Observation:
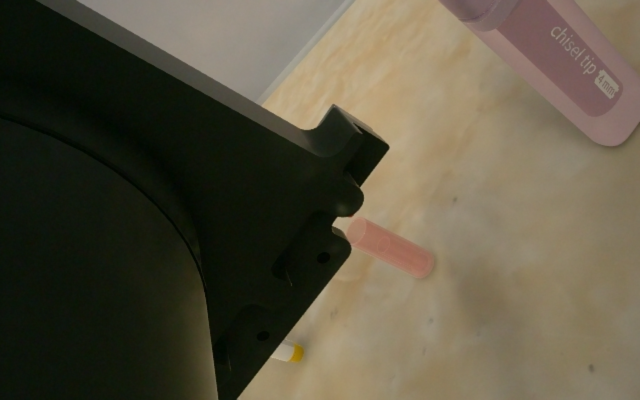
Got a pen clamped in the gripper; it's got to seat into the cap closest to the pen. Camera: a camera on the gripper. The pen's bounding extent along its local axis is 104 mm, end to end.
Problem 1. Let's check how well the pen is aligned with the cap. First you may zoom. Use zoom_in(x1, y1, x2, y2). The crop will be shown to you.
zoom_in(310, 180, 410, 280)
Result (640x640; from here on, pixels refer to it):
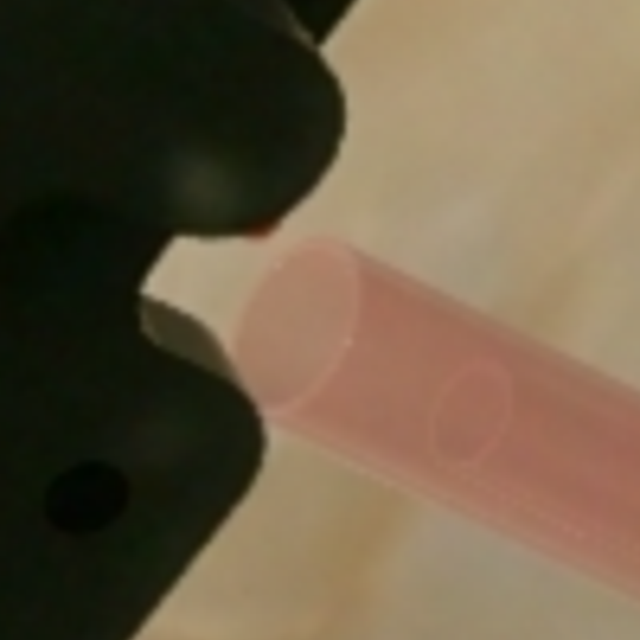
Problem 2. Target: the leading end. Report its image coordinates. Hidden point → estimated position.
[277, 228]
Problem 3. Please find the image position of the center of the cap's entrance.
[292, 326]
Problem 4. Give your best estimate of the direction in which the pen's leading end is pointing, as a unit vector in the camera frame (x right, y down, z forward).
[0.78, 0.39, 0.49]
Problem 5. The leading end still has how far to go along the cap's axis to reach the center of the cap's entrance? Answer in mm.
3 mm
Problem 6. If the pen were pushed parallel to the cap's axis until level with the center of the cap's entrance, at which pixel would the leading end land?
[317, 248]
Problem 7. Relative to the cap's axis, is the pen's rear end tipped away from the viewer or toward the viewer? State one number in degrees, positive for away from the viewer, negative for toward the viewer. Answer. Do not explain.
0
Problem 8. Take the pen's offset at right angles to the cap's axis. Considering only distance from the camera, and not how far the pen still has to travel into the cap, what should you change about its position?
Move it closer to the camera
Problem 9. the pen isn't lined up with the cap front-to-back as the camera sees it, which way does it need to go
forward, toward the camera
